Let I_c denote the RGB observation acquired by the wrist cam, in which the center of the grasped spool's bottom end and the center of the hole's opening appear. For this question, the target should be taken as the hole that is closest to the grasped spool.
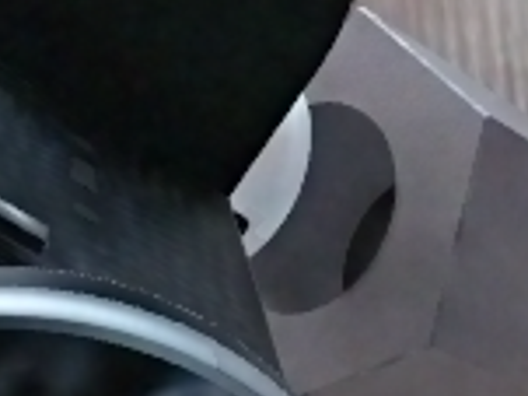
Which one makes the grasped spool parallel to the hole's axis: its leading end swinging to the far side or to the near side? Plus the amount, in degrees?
0°
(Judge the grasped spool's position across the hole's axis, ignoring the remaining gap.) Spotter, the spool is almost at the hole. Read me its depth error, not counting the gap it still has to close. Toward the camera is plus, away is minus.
+2.3 mm
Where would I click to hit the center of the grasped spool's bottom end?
[222, 162]
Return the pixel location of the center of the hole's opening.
[304, 205]
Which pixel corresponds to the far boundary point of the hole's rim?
[236, 170]
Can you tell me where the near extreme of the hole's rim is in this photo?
[382, 244]
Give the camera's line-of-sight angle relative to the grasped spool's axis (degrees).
47°
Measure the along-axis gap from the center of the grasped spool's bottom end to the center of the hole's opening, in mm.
19.9 mm
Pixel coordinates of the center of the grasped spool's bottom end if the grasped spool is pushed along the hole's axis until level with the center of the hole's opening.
[316, 210]
